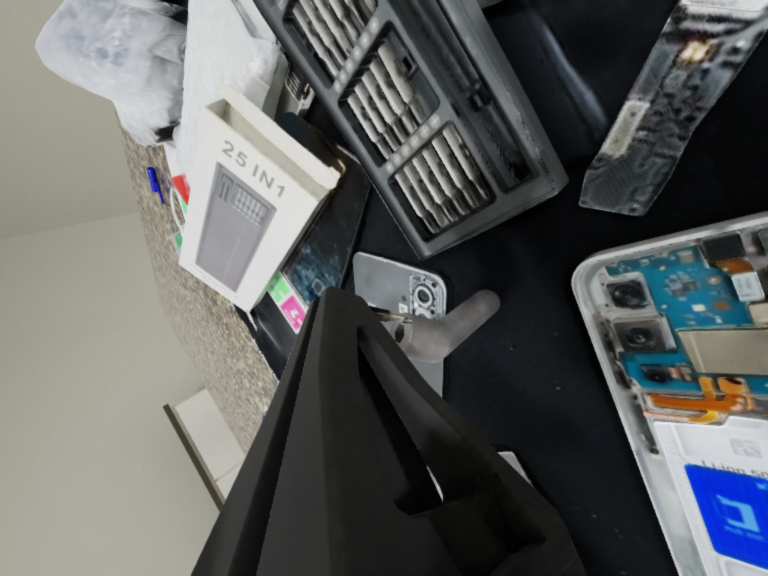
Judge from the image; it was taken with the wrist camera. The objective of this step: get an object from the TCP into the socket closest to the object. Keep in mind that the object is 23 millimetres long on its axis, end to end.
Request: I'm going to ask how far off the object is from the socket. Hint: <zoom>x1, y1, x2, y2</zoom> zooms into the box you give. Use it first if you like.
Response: <zoom>360, 270, 460, 370</zoom>
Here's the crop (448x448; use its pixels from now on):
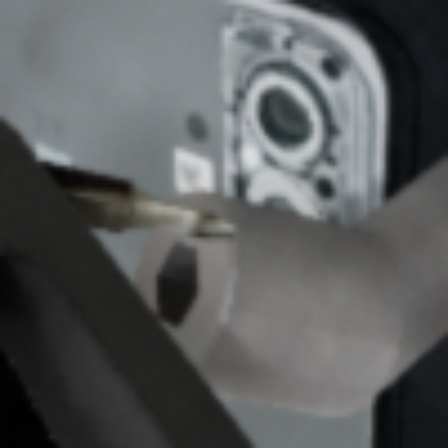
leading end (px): (231, 230)
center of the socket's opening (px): (177, 284)
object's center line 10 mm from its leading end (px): (114, 204)
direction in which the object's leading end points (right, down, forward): [0.91, 0.23, 0.33]
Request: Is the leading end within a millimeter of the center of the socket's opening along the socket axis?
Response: yes
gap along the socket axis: 1 mm
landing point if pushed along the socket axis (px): (239, 232)
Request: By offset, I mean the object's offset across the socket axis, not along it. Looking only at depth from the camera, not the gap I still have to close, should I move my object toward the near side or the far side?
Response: Toward the far side.
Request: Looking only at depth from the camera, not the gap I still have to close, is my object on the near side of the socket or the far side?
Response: It's on the near side.
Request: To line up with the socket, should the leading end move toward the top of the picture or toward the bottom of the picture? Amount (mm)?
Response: 5 mm down
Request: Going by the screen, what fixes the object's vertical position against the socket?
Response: Bring it lower
